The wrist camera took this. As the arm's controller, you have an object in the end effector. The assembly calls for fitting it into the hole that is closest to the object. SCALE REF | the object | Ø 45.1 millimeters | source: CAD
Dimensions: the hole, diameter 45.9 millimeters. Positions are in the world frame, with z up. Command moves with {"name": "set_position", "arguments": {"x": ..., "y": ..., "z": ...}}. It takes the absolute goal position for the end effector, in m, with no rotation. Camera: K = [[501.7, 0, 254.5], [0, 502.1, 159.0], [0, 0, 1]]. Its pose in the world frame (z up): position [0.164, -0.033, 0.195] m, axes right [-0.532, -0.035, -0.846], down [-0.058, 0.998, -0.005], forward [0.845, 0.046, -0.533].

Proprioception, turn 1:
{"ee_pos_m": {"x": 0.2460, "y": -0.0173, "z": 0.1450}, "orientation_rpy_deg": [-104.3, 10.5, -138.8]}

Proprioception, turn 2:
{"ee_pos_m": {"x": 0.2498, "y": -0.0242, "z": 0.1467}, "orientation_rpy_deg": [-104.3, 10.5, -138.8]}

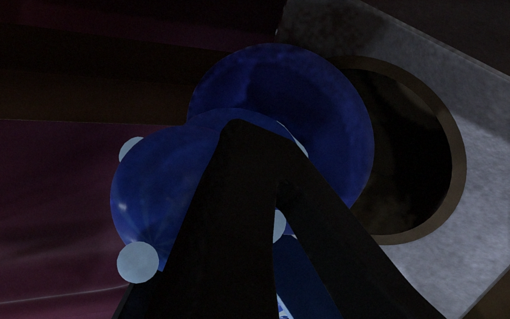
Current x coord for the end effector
0.2498
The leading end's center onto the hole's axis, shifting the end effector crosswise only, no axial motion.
{"name": "set_position", "arguments": {"x": 0.2407, "y": -0.0141, "z": 0.1379}}
